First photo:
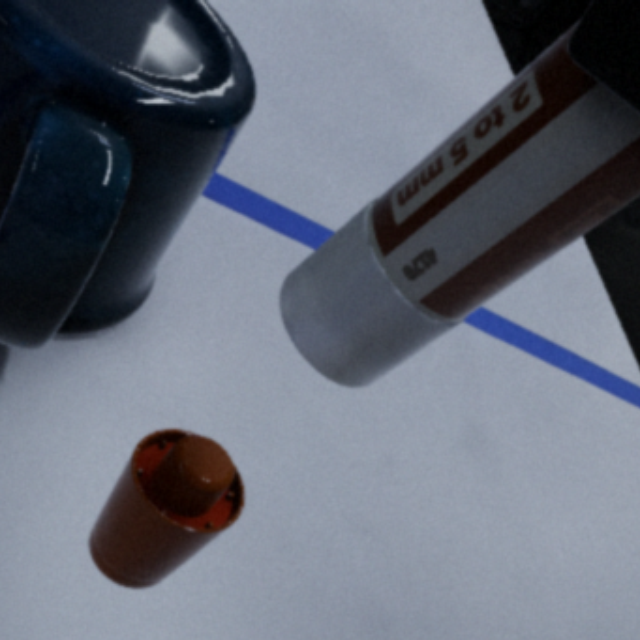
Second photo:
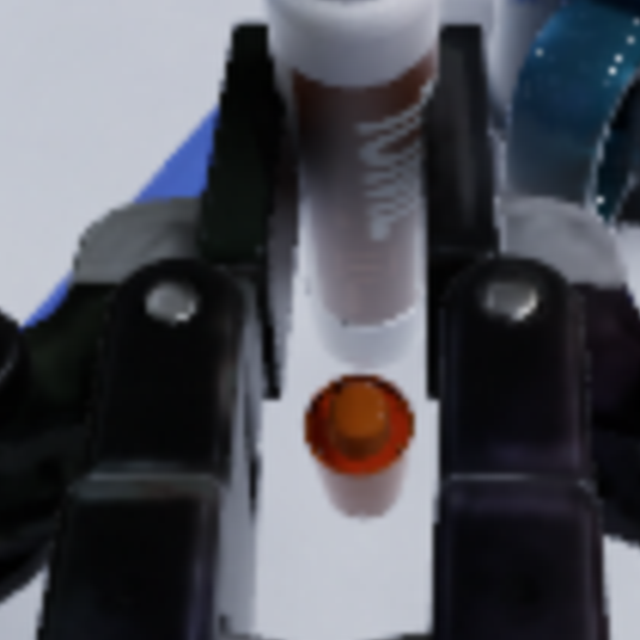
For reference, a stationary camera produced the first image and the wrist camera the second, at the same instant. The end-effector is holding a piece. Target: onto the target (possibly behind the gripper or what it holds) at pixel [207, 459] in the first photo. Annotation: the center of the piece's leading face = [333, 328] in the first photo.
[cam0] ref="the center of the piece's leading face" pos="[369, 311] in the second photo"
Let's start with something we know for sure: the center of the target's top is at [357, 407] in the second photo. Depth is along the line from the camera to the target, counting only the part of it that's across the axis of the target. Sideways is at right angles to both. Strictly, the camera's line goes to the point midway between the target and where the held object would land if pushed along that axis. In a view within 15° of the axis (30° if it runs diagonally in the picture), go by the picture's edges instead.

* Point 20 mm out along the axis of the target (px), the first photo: [274, 378]
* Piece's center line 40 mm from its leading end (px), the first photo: [579, 134]
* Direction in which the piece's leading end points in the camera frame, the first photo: [-0.68, 0.41, 0.61]
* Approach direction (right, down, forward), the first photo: [-0.59, 0.56, 0.58]
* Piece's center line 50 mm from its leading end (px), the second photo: [361, 155]
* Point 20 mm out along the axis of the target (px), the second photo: [352, 346]
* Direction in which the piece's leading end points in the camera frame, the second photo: [0.01, 0.52, 0.86]
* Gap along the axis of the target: 30.7 mm
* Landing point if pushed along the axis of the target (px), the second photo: [375, 408]
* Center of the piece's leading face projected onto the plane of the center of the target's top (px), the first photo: [223, 457]
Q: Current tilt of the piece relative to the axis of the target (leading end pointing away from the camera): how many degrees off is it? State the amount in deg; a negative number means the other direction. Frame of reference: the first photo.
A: 3.9
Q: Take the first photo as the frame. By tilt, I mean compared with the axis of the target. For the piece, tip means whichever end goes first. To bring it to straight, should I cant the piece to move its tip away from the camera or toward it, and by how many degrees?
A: Tip toward the camera, 3.9°
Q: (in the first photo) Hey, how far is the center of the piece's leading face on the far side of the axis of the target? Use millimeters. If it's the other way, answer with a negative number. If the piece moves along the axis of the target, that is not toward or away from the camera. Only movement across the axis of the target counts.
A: 2.5
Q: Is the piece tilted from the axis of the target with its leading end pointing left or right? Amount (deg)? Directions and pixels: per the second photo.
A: Left, 0.1°
